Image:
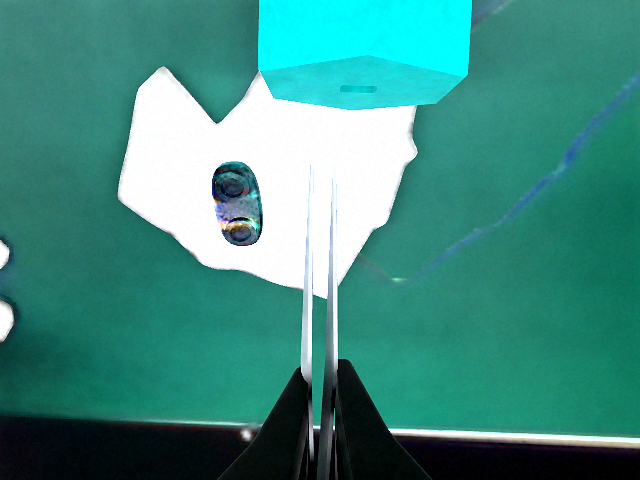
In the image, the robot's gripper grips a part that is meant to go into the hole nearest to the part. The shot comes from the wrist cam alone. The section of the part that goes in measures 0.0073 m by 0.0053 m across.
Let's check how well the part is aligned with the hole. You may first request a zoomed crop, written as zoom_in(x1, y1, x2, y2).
zoom_in(170, 10, 500, 340)
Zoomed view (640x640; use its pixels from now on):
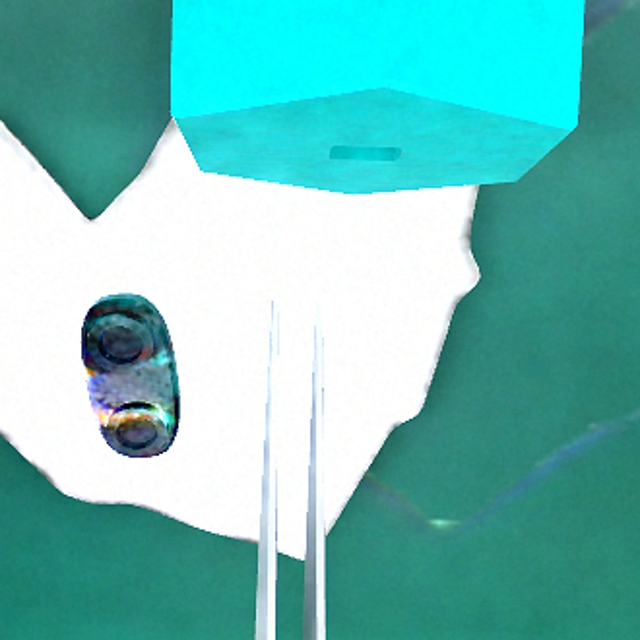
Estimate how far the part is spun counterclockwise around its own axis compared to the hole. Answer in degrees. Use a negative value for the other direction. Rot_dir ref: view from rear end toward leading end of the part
-14
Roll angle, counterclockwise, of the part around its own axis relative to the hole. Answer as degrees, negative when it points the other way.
-14
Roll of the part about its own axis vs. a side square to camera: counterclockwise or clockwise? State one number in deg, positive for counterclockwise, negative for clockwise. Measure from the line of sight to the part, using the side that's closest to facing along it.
-13
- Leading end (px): (297, 300)
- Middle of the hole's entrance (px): (364, 153)
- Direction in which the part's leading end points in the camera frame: [0.02, -1.00, -0.07]
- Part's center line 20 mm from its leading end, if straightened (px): (291, 473)
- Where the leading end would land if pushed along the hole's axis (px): (302, 153)
